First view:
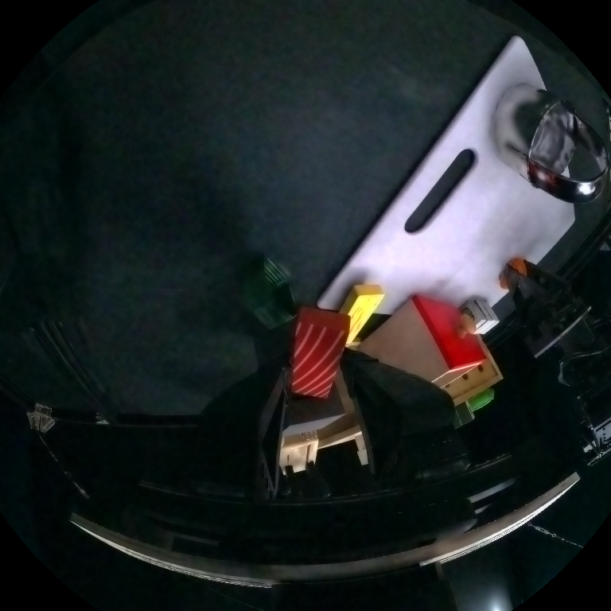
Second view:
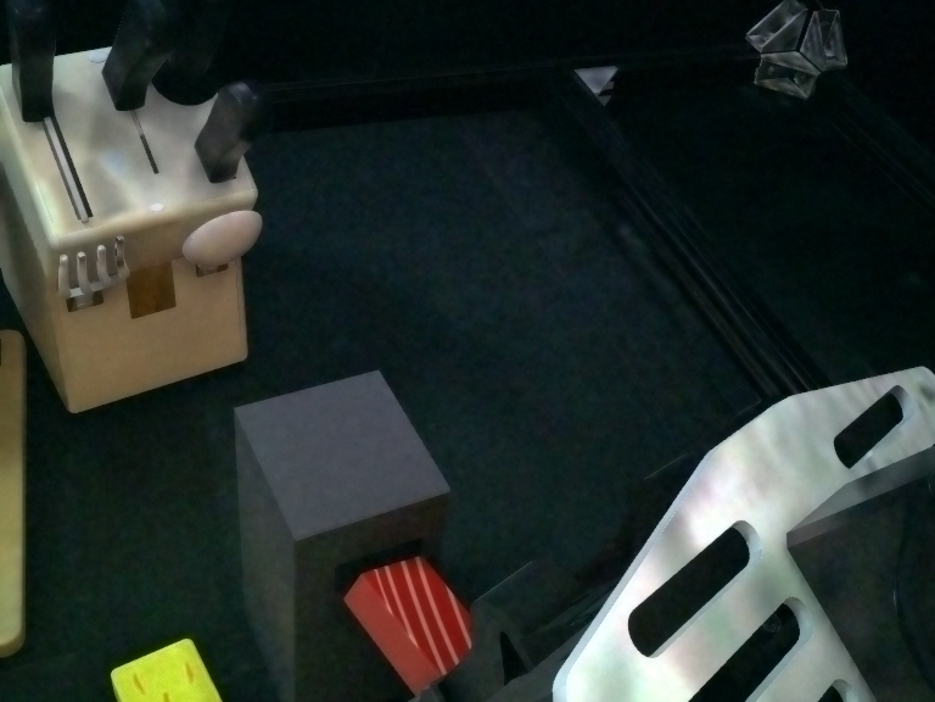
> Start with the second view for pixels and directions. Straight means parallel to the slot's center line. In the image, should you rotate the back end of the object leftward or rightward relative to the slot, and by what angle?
Leftward, 10°
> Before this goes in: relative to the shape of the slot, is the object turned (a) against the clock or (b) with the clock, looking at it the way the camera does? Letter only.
b
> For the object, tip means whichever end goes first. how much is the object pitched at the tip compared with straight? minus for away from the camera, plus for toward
+10°
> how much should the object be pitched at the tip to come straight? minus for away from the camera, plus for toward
-10°
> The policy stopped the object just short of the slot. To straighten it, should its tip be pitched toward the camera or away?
Its tip should be pitched away from the camera.
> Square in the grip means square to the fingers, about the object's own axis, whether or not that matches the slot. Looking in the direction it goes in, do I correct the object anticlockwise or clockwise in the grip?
anticlockwise
